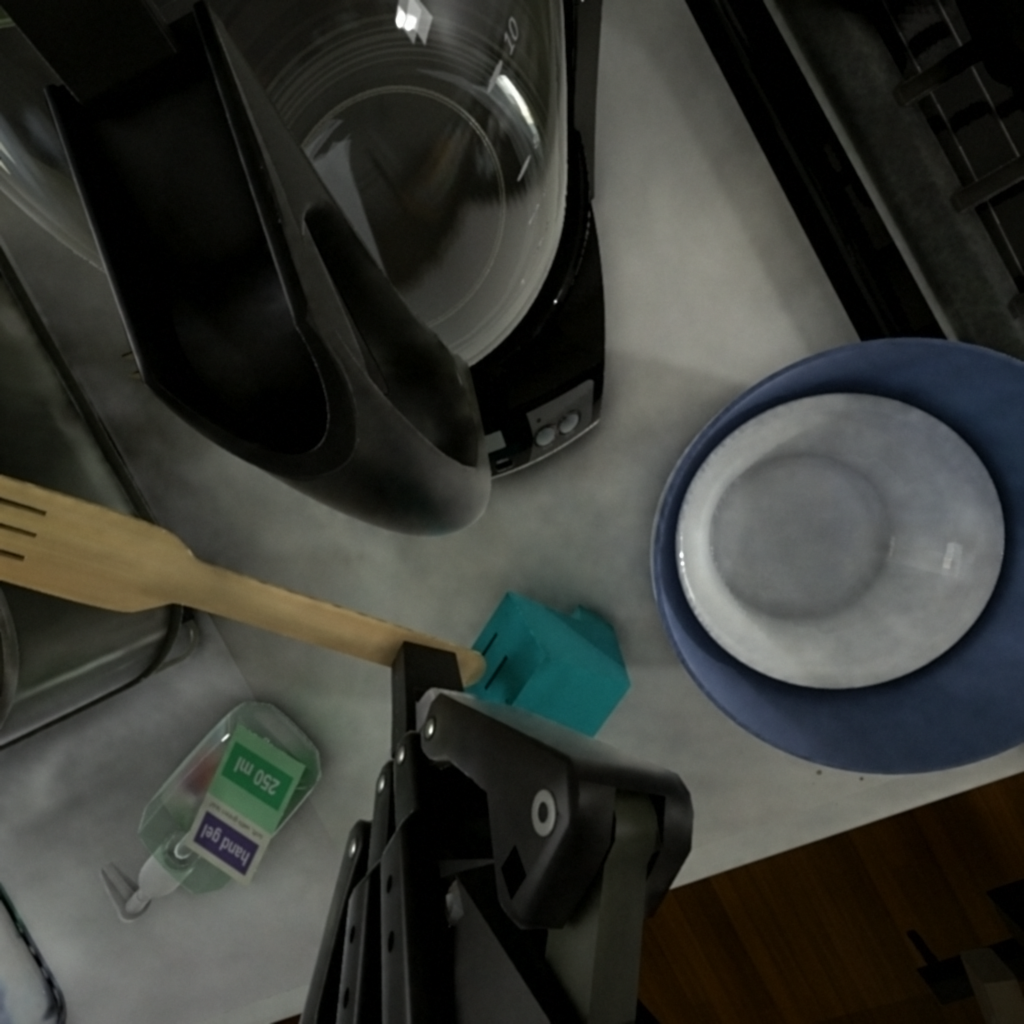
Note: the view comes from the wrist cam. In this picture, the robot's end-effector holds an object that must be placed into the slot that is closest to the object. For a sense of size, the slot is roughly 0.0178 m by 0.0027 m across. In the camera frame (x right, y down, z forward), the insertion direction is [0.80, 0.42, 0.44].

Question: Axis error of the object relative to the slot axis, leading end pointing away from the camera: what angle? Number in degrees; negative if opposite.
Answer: +1
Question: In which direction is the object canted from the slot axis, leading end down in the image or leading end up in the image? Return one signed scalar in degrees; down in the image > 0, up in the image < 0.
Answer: +1
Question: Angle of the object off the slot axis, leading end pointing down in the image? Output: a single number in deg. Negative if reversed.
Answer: +1
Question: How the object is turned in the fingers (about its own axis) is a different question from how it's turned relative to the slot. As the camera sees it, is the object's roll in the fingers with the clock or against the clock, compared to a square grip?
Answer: against the clock
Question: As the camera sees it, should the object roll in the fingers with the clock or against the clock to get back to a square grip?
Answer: with the clock
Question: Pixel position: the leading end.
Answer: (482, 674)
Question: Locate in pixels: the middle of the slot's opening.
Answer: (496, 672)
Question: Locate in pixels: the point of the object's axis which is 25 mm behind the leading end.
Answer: (430, 658)
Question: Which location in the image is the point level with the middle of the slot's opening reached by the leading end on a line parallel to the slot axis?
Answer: (494, 677)
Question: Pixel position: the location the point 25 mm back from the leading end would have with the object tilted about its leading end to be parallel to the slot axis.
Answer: (429, 658)
